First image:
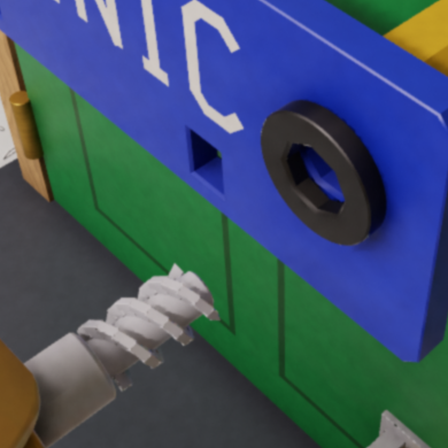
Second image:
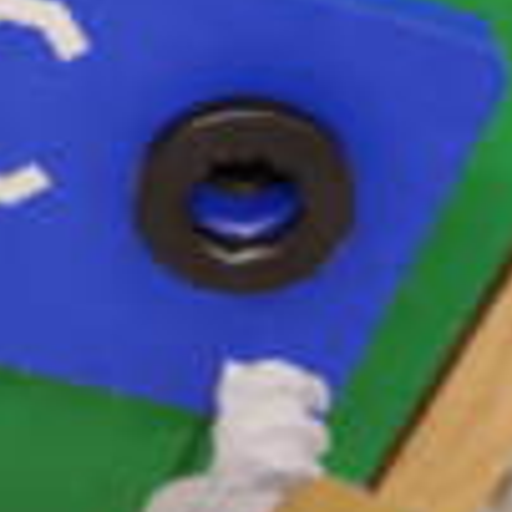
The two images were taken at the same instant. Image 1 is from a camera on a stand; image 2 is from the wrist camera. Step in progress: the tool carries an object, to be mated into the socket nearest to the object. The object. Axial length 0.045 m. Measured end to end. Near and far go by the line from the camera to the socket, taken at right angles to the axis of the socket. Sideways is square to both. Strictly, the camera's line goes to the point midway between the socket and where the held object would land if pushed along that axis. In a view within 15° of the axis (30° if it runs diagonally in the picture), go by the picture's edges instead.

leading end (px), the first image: (201, 288)
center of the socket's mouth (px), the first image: (312, 180)
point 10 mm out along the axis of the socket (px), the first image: (263, 215)
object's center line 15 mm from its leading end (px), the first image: (108, 353)
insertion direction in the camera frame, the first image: [0.68, -0.48, 0.56]
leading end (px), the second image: (273, 380)
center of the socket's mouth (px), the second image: (244, 210)
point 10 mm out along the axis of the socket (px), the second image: (247, 267)
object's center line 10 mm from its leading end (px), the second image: (269, 462)
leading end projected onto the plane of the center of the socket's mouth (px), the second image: (264, 228)
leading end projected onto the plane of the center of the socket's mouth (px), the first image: (325, 197)

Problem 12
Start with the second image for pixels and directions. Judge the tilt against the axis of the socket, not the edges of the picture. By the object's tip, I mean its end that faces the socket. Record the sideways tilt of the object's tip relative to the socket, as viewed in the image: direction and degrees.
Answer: Right, 5°

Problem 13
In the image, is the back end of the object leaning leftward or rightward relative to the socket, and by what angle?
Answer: Leftward, 5°

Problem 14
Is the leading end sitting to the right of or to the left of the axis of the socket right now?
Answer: right

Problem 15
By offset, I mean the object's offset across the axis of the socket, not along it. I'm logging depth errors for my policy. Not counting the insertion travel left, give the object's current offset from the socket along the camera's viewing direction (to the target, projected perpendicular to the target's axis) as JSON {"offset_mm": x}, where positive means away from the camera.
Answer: {"offset_mm": 2.6}

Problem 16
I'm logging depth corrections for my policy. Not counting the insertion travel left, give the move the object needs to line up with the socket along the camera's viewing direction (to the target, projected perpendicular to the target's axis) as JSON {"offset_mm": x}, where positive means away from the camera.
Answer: {"offset_mm": -2.6}

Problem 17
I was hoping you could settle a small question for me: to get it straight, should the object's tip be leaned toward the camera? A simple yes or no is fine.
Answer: No

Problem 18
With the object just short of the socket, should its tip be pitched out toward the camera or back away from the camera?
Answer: Back away from the camera

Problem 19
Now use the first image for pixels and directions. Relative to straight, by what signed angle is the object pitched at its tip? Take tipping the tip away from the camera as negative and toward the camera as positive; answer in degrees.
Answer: +5°

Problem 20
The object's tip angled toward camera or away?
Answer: toward
